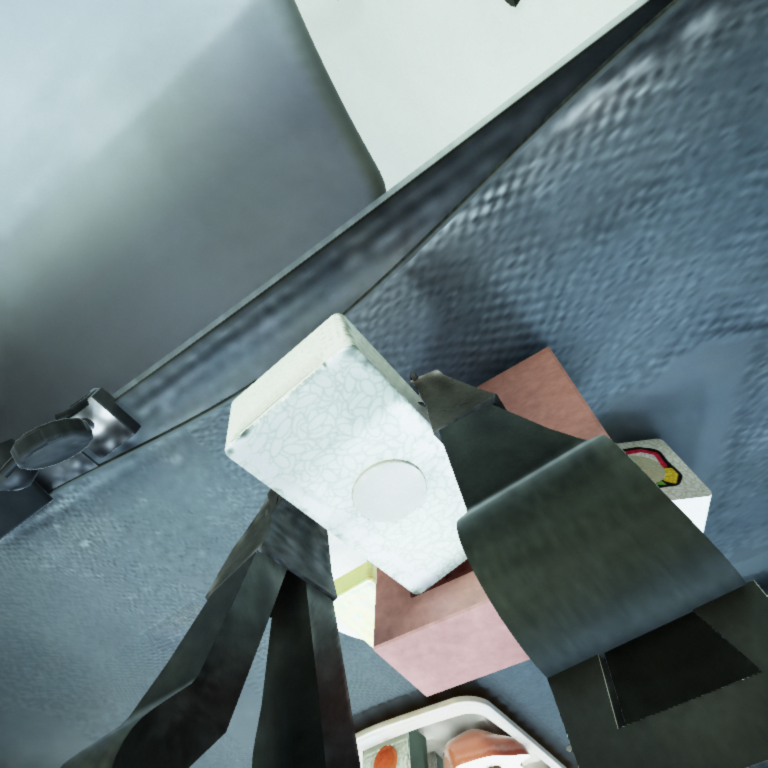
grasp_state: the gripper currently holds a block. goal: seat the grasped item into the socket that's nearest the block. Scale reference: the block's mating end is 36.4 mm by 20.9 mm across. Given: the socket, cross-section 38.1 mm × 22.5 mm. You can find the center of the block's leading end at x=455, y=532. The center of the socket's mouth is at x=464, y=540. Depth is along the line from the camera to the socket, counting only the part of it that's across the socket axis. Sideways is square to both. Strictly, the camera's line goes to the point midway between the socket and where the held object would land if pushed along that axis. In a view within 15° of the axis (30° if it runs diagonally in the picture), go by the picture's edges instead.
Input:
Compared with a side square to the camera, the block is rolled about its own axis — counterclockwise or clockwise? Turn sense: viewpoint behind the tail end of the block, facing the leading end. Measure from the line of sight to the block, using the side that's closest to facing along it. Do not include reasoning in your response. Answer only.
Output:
clockwise

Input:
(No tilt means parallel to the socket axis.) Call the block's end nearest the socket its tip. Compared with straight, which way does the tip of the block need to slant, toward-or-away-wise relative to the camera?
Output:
Toward the camera

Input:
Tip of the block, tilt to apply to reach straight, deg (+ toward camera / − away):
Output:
5°

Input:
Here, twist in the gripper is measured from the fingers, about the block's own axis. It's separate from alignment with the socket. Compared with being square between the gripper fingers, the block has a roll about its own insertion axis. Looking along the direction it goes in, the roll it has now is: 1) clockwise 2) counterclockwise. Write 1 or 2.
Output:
2

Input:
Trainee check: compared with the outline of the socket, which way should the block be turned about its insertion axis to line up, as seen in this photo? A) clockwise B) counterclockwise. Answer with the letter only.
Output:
A

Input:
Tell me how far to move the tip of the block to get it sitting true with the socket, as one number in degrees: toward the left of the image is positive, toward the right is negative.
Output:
6°

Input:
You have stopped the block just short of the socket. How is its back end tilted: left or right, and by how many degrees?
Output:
Left, 6°

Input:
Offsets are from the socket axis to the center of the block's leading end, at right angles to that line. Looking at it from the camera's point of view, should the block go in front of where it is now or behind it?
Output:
front

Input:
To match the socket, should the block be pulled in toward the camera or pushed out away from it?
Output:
Pulled in
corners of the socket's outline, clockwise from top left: x=408, y=537, x=515, y=485, x=534, y=543, x=410, y=598
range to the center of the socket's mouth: 14.8 cm
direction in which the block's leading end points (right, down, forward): [0.63, 0.63, 0.46]
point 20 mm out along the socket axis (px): x=426, y=496
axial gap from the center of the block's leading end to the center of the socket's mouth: 2.4 mm
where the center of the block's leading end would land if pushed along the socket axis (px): x=460, y=537
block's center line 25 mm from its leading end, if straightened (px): x=407, y=476
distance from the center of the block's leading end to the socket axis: 2.2 mm
